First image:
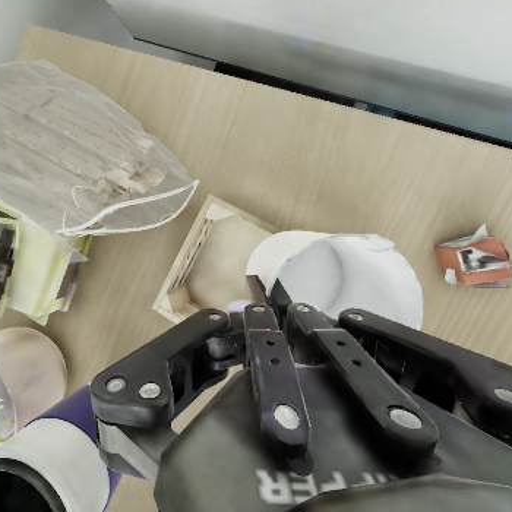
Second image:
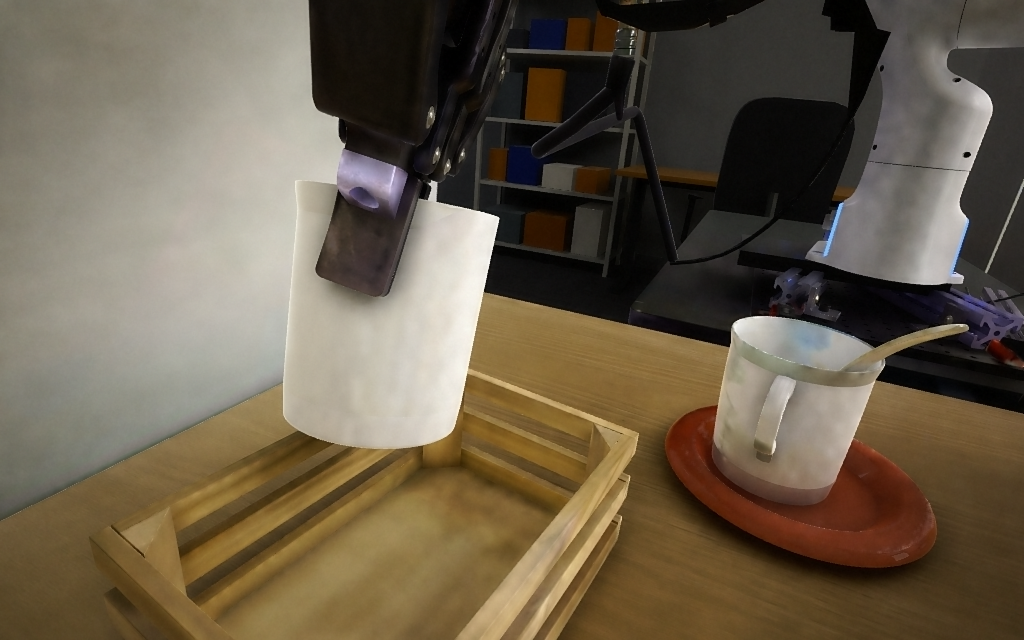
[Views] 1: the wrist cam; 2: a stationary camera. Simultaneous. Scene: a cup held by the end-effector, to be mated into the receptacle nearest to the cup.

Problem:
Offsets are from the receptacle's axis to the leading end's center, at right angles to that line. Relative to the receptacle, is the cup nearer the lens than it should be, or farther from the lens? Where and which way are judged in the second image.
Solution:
Farther

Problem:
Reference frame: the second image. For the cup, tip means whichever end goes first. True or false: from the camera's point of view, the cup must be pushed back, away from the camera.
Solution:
False

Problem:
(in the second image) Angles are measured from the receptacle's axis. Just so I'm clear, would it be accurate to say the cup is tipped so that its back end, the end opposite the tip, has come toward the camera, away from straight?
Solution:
No

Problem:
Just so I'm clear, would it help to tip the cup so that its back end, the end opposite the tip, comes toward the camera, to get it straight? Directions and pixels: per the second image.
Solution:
Yes

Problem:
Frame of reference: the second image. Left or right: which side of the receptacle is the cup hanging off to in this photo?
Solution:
left

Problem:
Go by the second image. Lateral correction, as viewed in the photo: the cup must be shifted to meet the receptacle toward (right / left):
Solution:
Right

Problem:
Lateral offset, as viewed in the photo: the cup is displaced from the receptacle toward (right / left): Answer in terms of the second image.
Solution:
Left

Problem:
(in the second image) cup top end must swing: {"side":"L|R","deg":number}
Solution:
{"side":"L","deg":7.6}
